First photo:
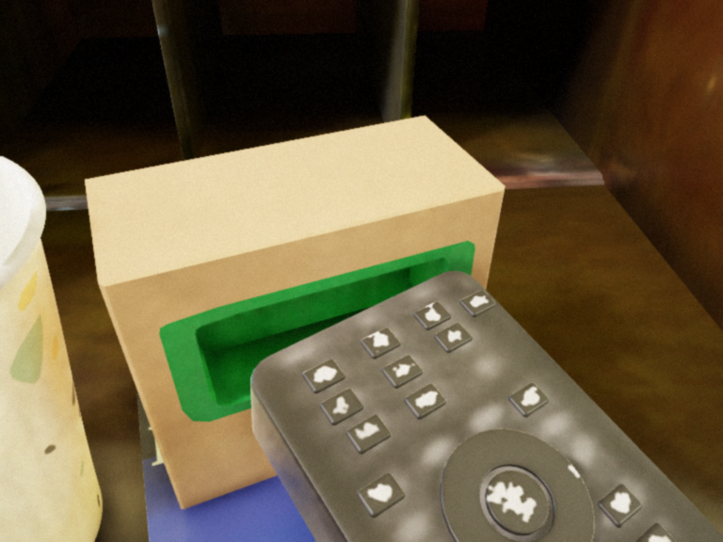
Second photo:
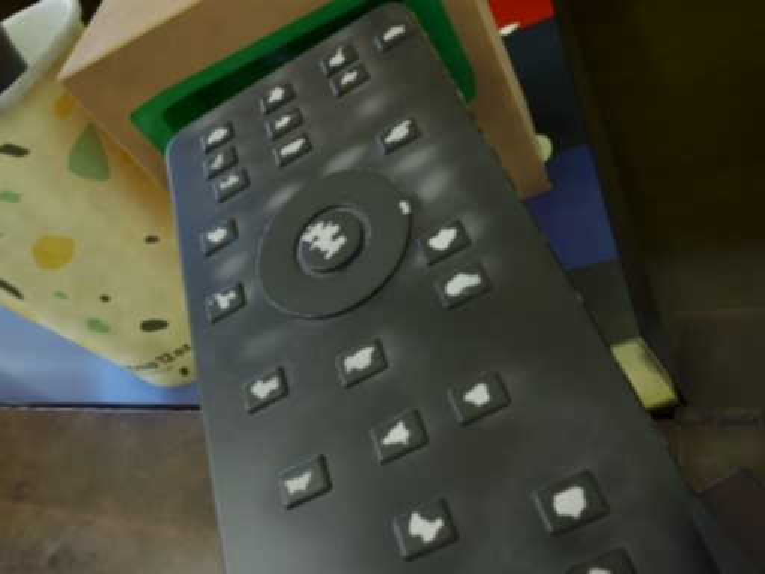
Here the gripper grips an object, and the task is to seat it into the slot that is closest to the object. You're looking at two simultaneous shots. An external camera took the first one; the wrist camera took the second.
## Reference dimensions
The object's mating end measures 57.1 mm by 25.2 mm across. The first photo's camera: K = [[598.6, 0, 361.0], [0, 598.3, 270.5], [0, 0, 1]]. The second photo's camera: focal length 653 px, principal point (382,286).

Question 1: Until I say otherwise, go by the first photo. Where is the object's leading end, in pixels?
(355,339)
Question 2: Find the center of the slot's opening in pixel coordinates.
(332,333)
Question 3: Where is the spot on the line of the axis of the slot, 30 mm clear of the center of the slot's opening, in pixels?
(385,432)
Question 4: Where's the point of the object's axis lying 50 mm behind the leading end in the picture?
(504,534)
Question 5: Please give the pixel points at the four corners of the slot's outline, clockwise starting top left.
(193,325), (450,255), (439,339), (214,411)
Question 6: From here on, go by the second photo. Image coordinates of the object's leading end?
(304,106)
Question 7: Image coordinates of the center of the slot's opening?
(303,105)
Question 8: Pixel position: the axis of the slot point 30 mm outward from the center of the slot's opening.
(292,192)
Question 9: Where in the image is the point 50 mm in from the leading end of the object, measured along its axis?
(367,285)
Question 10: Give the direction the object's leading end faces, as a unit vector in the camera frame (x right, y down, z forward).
[-0.28, -0.77, 0.58]
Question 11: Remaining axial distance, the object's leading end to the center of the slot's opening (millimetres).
7.0 mm
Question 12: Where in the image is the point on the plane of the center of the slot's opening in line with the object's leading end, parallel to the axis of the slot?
(306,88)
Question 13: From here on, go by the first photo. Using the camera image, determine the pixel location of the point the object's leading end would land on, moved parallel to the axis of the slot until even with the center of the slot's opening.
(343,319)
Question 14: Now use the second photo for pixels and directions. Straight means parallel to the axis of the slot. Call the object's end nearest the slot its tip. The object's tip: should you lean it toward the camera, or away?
away
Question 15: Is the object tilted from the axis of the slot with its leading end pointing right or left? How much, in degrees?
left, 16 deg
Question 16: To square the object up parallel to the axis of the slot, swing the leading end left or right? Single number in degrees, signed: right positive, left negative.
16
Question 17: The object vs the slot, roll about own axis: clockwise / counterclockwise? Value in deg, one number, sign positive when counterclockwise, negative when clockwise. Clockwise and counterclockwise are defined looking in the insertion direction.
-1
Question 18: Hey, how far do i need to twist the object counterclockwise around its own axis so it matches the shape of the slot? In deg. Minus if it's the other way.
1
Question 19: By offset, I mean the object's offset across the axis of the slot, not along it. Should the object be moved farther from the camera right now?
Yes
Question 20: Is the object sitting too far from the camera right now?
No
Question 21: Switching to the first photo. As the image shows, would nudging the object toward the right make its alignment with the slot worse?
Yes
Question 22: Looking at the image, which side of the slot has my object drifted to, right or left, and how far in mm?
Right, 4.0 mm
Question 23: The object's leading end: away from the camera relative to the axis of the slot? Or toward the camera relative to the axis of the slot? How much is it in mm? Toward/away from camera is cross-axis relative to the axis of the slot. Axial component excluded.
toward, 2.3 mm
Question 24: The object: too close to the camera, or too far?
Too close
